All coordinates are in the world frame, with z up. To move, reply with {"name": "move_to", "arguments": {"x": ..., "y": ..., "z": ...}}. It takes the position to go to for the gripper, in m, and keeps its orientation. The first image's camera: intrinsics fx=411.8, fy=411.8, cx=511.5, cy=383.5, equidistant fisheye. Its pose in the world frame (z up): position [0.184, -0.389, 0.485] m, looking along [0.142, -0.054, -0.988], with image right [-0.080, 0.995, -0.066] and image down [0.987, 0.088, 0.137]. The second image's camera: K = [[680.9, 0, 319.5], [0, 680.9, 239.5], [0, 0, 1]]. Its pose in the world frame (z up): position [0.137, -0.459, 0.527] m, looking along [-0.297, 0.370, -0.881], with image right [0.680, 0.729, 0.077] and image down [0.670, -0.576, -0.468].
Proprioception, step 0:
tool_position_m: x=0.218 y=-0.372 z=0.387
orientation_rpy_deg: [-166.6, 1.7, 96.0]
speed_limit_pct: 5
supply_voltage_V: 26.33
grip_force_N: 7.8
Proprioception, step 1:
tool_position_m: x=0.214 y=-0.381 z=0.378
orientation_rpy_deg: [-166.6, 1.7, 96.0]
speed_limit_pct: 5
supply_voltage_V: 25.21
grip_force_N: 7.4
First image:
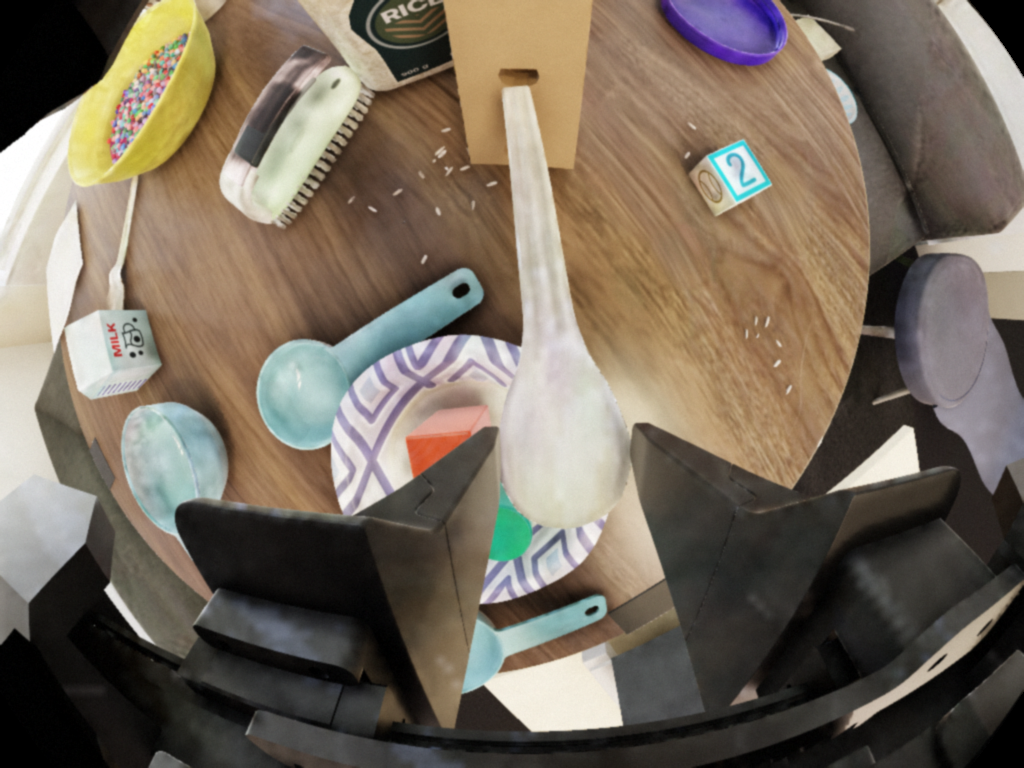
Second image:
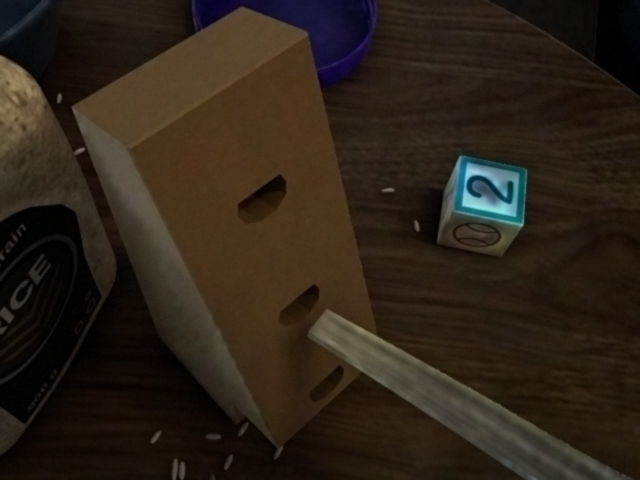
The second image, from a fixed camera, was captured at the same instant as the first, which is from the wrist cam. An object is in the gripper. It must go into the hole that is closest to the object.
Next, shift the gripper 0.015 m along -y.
{"name": "move_to", "arguments": {"x": 0.214, "y": -0.396, "z": 0.378}}
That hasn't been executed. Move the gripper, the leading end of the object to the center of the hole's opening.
{"name": "move_to", "arguments": {"x": 0.207, "y": -0.381, "z": 0.375}}
